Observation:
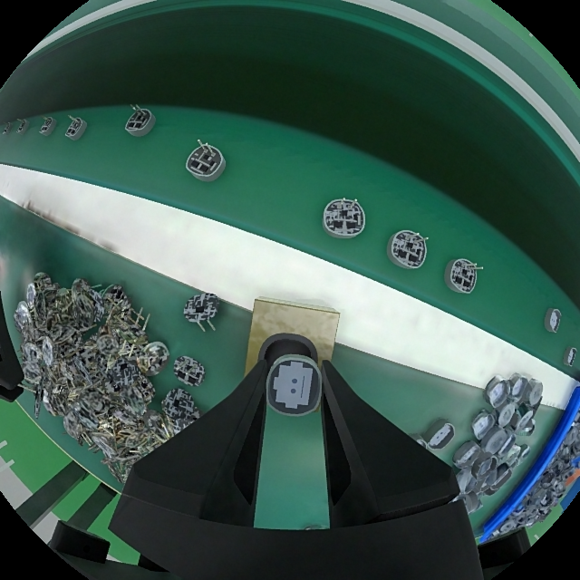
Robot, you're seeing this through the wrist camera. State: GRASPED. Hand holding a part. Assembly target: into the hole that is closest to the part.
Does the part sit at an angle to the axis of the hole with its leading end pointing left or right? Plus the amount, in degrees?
1 deg right
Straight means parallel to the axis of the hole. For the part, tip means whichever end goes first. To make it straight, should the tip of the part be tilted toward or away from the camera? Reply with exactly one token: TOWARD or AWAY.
TOWARD
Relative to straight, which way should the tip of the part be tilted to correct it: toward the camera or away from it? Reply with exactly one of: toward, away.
toward
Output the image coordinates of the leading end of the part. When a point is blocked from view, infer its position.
[294, 382]
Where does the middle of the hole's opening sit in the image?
[287, 365]
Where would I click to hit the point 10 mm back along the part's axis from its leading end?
[293, 388]
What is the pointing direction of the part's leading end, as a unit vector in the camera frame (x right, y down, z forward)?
[0.02, 0.10, 0.99]
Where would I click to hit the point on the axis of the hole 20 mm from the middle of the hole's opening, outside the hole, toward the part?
[286, 379]
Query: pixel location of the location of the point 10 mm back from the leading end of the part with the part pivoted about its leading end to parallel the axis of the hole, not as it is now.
[294, 391]
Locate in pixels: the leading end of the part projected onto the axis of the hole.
[286, 382]
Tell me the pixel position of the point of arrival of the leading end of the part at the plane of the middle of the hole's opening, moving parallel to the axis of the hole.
[293, 365]
